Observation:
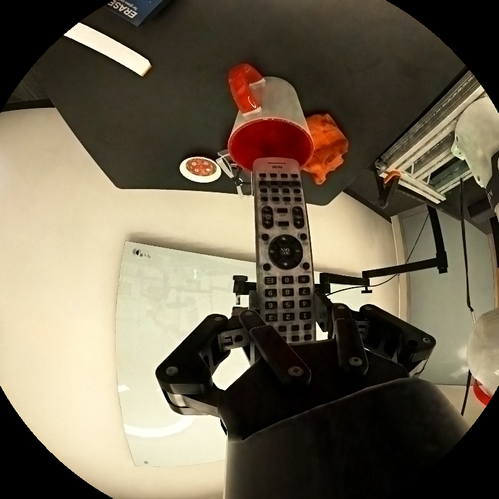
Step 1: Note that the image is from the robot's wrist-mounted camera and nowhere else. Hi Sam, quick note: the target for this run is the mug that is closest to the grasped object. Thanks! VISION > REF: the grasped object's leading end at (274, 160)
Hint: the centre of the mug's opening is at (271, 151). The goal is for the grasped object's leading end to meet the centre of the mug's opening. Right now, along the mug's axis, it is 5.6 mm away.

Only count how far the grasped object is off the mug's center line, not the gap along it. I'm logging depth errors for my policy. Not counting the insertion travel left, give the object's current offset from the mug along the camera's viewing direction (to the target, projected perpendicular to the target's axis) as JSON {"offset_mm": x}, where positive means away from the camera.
{"offset_mm": 9}

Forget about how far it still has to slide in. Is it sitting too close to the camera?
No

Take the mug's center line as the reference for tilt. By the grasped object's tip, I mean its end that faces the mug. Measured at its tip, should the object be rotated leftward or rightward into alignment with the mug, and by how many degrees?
Rightward, 4°

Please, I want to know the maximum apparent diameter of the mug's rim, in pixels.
81 px

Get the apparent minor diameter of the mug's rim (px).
53 px

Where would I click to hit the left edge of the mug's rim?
(231, 152)

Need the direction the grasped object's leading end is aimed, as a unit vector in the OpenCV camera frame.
[-0.02, -0.97, 0.25]

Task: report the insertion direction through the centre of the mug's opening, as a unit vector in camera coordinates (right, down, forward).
[0.06, -0.97, 0.24]

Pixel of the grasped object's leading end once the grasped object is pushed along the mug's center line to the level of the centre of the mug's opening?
(274, 156)
